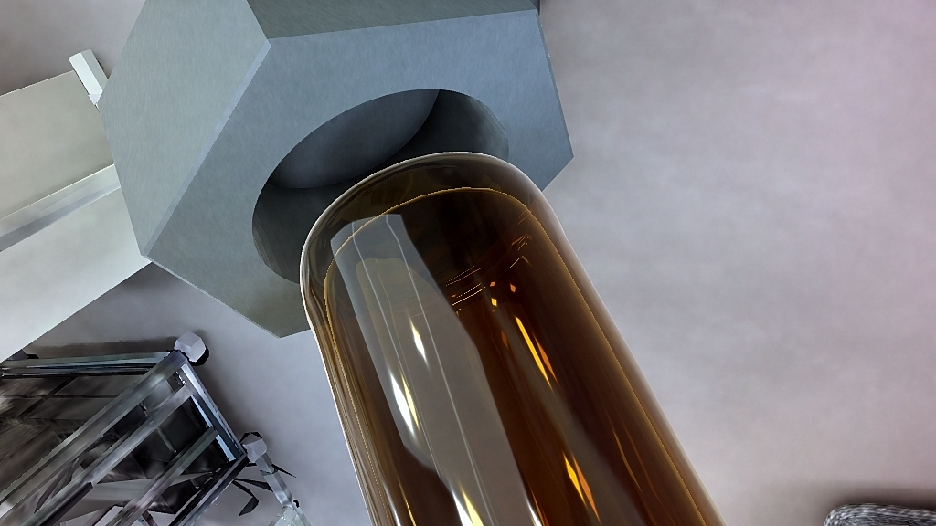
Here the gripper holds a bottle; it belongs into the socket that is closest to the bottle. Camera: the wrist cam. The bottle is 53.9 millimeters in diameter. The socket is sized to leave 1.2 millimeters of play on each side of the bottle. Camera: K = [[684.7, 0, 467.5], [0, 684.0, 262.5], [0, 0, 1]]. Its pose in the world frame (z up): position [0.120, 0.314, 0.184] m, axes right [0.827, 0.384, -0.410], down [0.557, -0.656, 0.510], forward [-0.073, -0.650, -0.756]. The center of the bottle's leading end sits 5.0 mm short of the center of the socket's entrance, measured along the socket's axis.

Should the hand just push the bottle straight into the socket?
Not yet. Swing the bottle's rear end 6° to the right, pivoting on its leading end. Shift the bottle 2.3 mm to the left and 7.2 mm toward the viewer. Then push it straight in.
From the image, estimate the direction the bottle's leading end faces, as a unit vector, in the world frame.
[-0.77, 0.05, -0.63]
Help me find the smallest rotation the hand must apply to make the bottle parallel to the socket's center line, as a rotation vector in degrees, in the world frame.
[-2, 5, 2]
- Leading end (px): [417, 229]
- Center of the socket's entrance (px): [389, 200]
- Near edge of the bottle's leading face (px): [381, 162]
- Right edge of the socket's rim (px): [507, 135]
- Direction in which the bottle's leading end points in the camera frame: [-0.36, -0.79, 0.50]
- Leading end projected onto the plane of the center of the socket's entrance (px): [408, 213]
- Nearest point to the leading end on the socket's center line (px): [398, 218]
